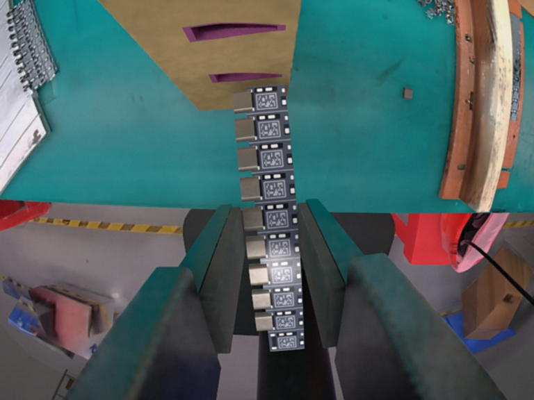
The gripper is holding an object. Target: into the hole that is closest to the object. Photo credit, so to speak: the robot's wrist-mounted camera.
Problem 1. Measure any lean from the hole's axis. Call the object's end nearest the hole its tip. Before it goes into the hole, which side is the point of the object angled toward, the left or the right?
It's angled toward the left.
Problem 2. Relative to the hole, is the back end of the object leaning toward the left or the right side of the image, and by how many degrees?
Toward the right side, 5.3 degrees
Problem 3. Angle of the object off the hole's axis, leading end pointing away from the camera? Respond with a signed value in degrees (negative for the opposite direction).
-2.9
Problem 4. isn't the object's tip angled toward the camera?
yes
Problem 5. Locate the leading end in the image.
(258, 86)
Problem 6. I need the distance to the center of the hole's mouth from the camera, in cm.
9.8 cm
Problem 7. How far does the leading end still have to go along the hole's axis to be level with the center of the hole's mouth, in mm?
4.6 mm
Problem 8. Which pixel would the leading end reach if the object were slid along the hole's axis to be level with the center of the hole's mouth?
(258, 75)
